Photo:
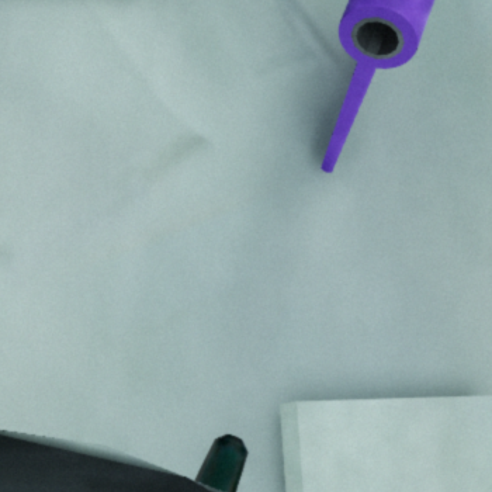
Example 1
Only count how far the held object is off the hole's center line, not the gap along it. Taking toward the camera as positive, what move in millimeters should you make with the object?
6.1 mm

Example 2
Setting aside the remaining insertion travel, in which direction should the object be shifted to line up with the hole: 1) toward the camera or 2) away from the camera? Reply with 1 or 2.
1

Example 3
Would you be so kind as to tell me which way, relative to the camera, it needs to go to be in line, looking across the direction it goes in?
Toward the camera

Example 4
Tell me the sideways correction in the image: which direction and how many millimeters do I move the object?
Left, 1.7 mm

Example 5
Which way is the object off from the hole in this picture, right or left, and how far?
Right, 1.7 mm
